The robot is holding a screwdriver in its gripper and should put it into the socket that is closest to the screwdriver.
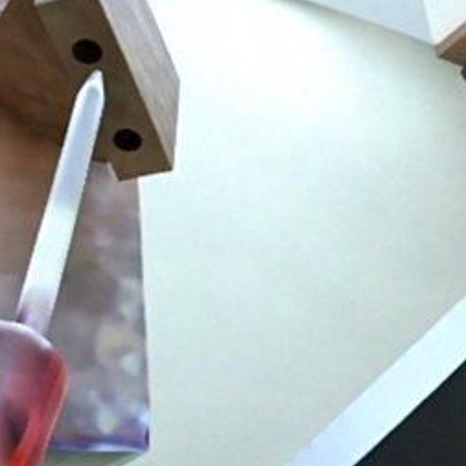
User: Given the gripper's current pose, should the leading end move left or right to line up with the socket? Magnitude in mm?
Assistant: 3.0 mm left

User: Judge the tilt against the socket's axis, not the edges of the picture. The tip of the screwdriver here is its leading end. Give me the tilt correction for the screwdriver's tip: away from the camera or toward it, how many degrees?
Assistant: Toward the camera, 7.2°

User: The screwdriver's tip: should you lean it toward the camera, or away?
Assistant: toward

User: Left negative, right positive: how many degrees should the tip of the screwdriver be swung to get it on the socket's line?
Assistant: -3.5°

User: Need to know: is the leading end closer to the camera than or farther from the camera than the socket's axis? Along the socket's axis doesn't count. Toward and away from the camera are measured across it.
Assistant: farther

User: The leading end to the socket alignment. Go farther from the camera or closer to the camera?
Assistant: closer

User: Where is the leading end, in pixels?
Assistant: [97, 74]

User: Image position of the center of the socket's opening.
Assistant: [87, 51]

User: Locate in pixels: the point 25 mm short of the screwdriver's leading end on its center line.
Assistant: [80, 130]

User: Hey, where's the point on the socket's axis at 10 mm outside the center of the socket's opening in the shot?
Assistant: [82, 77]

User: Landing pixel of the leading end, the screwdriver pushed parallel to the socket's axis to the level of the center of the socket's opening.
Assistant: [99, 62]

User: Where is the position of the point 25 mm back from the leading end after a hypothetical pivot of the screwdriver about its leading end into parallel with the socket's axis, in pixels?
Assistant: [85, 144]
